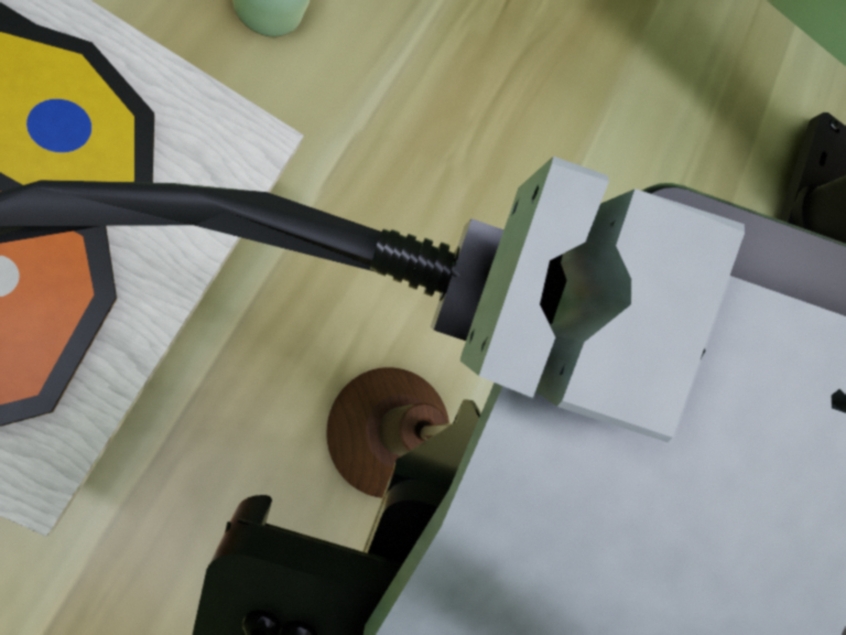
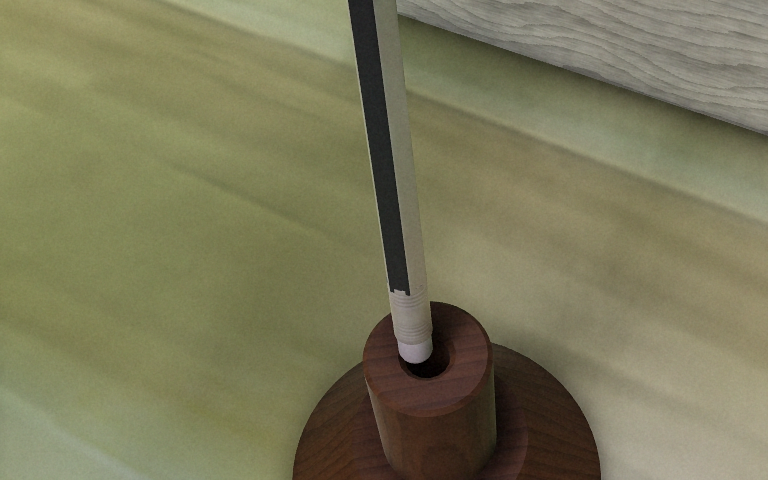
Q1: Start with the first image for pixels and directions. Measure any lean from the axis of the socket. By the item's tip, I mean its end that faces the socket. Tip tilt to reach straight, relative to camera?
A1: 13° toward the camera.

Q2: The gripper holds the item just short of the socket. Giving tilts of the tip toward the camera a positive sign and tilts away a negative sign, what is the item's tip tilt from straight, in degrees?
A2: -13°

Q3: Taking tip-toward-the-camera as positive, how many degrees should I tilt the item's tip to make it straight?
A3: 13 degrees

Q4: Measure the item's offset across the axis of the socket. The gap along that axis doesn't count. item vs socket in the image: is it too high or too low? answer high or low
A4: low

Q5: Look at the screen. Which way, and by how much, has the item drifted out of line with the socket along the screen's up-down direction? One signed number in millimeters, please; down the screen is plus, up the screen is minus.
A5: +2 mm

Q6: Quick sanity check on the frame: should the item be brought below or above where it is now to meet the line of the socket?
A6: Above
